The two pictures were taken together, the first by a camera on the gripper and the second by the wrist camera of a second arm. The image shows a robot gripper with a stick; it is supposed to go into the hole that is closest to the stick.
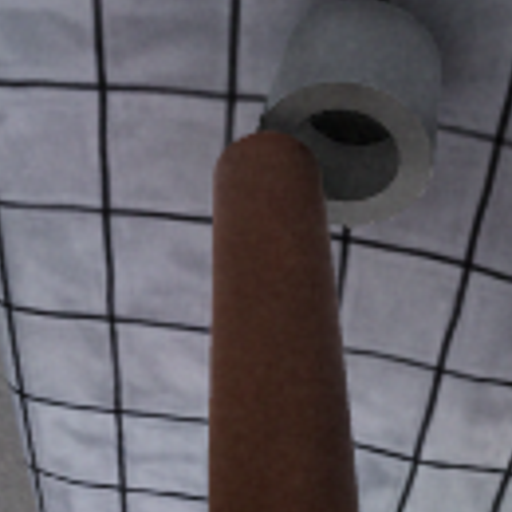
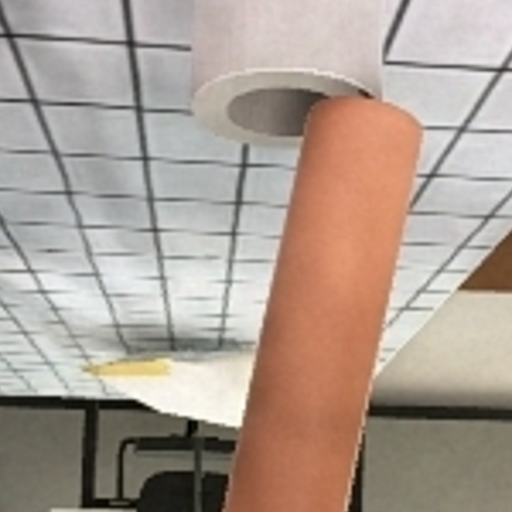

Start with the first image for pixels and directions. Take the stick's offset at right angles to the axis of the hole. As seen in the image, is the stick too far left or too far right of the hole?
Too far left
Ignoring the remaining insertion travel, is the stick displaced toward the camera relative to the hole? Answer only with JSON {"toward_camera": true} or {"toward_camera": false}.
{"toward_camera": false}
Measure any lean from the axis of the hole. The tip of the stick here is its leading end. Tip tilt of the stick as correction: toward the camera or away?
As correction, the tip should be tilted 3.0° toward the camera.
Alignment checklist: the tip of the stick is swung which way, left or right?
left
